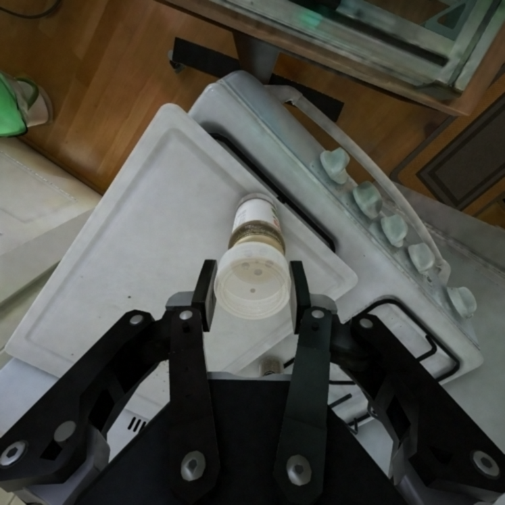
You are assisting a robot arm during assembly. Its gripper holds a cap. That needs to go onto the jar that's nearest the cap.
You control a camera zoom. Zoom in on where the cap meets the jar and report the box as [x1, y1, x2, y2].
[200, 210, 320, 330]
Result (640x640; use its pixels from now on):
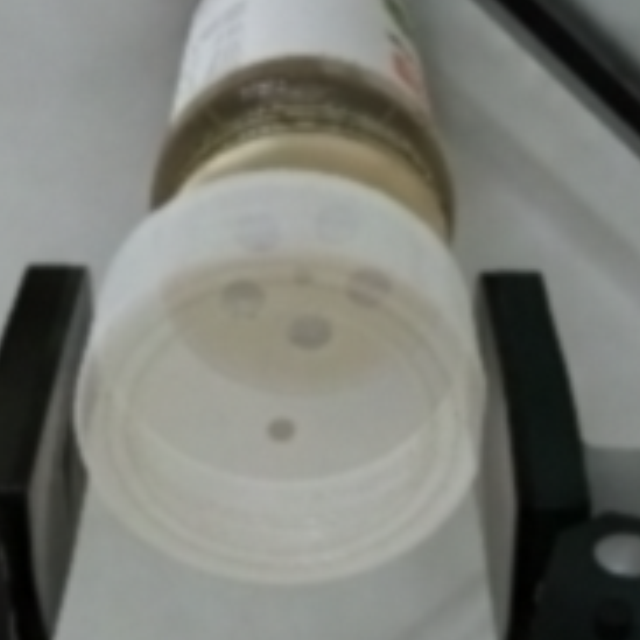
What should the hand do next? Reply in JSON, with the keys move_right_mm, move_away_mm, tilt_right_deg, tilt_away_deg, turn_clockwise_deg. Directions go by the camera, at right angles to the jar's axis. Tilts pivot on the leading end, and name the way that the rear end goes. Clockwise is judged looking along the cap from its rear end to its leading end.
{"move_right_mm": 2.2, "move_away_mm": 4.6, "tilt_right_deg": 0, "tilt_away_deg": -1, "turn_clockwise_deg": 0}
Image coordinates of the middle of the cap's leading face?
(284, 338)
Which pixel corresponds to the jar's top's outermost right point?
(452, 279)
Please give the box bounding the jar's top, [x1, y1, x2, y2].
[155, 143, 449, 400]
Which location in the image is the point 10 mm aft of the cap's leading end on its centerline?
(282, 388)
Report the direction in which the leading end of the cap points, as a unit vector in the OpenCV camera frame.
[0.02, -0.47, 0.88]
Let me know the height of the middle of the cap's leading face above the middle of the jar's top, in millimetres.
23
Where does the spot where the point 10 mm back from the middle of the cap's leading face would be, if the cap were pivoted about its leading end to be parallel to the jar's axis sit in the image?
(282, 387)
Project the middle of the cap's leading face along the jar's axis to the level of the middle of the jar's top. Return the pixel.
(286, 246)
